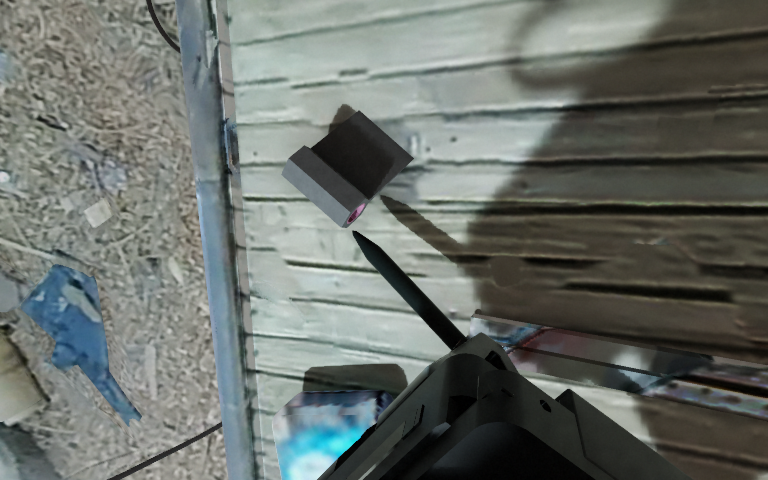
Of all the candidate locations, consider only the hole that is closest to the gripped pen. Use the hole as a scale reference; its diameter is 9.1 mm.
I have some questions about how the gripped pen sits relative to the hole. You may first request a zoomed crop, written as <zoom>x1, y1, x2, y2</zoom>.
<zoom>310, 190, 410, 290</zoom>
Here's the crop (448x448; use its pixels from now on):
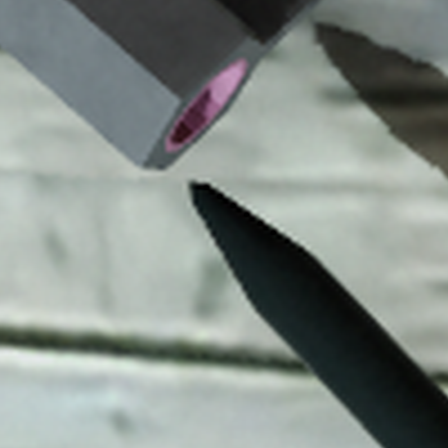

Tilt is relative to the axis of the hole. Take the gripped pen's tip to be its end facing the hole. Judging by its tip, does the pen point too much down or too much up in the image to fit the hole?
up

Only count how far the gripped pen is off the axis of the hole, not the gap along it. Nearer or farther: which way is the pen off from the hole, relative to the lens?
Farther

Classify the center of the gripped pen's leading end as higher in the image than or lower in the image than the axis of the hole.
lower
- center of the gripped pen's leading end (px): (187, 178)
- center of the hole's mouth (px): (206, 105)
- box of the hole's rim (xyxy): [171, 65, 240, 145]
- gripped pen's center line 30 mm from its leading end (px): (402, 408)
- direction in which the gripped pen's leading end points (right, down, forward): [-0.66, -0.69, 0.31]
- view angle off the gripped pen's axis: 68.6°
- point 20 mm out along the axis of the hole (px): (373, 252)
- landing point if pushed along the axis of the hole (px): (177, 170)
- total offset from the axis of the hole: 10.9 mm
